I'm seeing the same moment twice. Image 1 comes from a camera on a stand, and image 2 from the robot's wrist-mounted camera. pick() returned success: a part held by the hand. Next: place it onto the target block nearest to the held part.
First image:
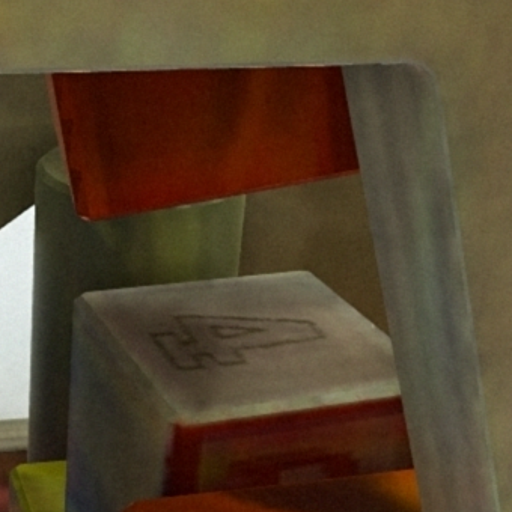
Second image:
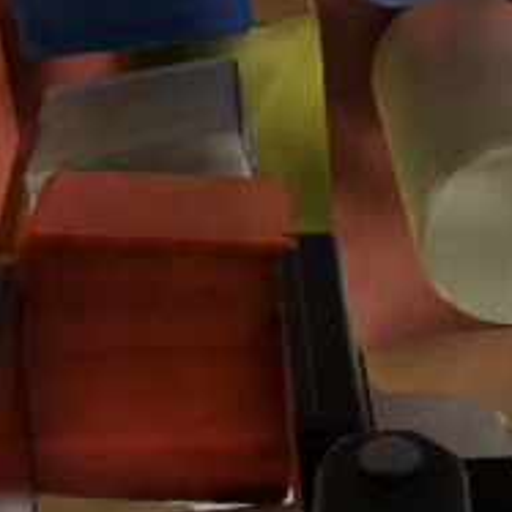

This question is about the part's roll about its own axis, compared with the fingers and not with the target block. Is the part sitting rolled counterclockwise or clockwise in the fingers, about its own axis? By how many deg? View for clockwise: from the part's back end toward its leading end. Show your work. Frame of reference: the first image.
Across its leading end, its midline runs from [64, 171] to [356, 118]
Square in the fingers, that would run from [67, 177] to [351, 113]
So it's rolled about 7° clockwise
=> 7 deg clockwise

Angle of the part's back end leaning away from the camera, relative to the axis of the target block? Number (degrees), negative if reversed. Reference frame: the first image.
-4

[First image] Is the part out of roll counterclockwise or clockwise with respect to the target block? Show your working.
Across its leading end, its midline runs from [64, 171] to [356, 118]
Matched to the target block, that would run from [71, 182] to [343, 108]
So it's rolled about 13° clockwise
=> clockwise

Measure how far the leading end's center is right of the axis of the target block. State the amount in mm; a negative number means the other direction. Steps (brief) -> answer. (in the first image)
Leading end at [211, 144], target block at [201, 339]
Gap along the axis ≈ 19.7 mm
Pushed straight on, it lands at [195, 327]
Its miss has a component of 6.5 px left
Scale that way ≈ 9.75 px/mm
Offset = 6.5 / 9.75 = 0.7 mm
=> -0.7

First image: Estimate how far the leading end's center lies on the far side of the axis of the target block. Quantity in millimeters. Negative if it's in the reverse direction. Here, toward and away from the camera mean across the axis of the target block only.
2.8

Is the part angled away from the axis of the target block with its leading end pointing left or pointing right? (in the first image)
right
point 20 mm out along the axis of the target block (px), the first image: [217, 151]
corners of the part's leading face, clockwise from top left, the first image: [53, 124], [318, 76], [403, 168], [78, 228]
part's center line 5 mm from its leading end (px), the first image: [205, 95]
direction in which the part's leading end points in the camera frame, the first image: [0.14, 0.88, 0.45]
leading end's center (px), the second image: [164, 287]
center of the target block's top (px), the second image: [144, 212]
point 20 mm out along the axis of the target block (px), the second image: [140, 288]
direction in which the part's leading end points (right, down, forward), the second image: [0.03, -0.20, 0.98]
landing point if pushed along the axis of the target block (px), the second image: [166, 212]

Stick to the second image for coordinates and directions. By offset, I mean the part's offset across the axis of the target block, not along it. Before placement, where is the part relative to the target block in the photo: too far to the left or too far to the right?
It's too far to the right.
